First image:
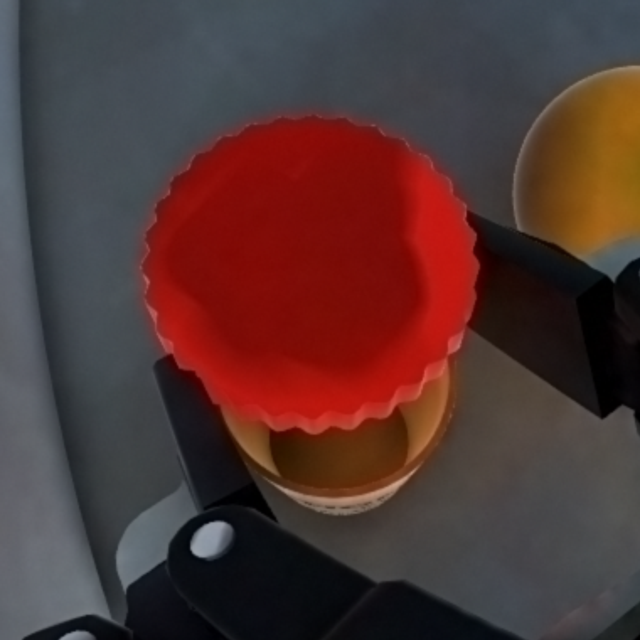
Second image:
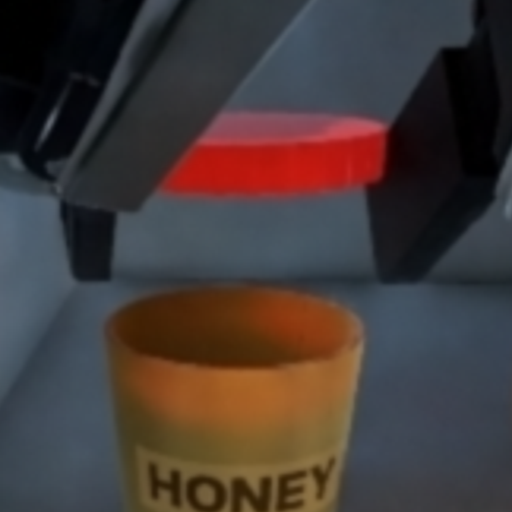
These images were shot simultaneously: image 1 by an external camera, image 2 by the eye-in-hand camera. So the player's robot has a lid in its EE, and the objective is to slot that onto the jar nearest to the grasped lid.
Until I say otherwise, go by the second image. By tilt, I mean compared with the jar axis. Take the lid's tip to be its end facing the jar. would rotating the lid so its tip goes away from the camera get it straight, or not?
yes
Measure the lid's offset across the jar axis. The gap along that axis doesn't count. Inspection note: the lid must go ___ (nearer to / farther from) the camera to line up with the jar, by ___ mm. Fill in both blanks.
Nearer to, 7.6 mm
